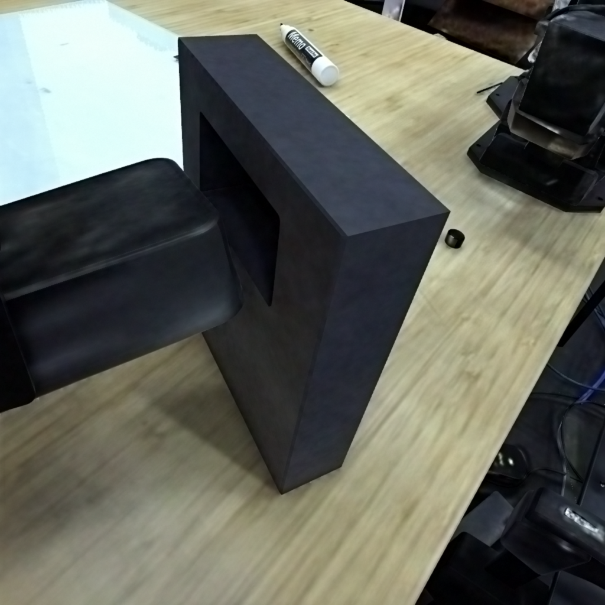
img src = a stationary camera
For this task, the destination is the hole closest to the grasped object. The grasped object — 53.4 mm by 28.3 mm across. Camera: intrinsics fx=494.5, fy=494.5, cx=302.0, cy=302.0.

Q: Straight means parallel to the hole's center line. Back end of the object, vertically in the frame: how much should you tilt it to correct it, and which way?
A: 8.0°, up
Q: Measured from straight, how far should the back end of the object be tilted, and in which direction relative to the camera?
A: 5.3°, toward the camera
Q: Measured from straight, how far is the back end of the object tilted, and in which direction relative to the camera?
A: 5.3°, away from the camera
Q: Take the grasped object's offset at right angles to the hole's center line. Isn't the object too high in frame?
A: No
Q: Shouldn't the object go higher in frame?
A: Yes
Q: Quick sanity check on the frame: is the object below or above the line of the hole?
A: Below
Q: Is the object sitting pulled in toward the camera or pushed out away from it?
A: Pushed out away from the camera, 4.7 mm.
